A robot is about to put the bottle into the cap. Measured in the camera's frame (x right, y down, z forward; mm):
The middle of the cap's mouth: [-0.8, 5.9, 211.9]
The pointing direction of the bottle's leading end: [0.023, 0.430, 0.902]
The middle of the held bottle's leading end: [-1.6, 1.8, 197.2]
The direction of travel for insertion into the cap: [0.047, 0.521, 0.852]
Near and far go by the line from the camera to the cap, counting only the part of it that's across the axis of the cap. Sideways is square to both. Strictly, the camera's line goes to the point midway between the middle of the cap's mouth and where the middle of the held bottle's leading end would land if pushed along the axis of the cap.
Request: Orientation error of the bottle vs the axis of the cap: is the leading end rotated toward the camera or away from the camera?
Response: Away

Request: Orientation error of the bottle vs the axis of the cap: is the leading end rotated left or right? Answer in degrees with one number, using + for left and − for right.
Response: 1

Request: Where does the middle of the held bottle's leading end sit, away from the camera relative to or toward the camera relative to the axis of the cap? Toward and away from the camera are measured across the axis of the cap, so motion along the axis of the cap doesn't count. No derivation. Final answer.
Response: Toward

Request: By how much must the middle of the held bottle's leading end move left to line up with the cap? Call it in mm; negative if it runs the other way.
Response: 0
